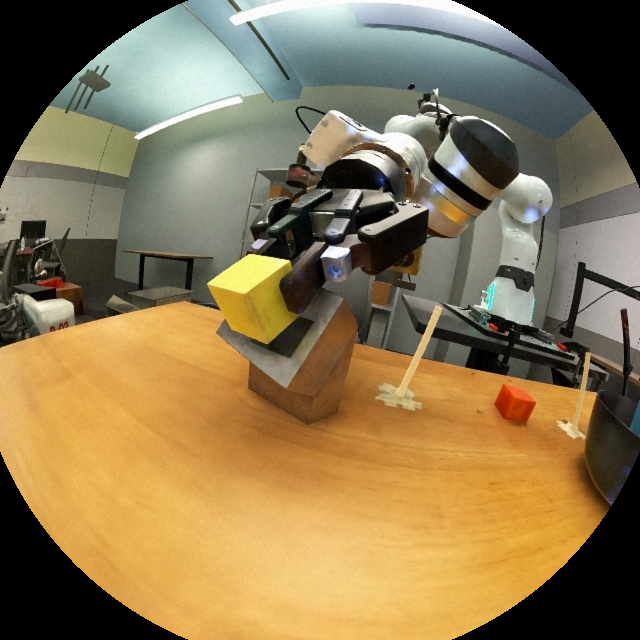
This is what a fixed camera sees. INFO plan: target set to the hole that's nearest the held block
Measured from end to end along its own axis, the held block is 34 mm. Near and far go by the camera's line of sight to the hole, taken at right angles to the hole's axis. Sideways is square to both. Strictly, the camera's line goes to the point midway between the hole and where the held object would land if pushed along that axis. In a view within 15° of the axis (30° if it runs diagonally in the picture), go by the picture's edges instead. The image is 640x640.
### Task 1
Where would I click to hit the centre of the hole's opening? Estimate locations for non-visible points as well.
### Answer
[282, 328]
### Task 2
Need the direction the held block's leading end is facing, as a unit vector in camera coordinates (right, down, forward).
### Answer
[0.14, 0.70, 0.70]
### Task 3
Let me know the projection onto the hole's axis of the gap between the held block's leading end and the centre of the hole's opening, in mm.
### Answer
7
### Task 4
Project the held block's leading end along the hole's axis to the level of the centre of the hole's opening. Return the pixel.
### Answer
[272, 326]
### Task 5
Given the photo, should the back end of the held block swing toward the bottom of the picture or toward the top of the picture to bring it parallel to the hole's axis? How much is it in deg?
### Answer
22.4 degrees down
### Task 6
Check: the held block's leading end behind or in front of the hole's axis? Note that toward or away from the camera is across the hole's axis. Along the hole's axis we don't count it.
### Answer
behind
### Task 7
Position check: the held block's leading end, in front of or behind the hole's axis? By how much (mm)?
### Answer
6 mm behind
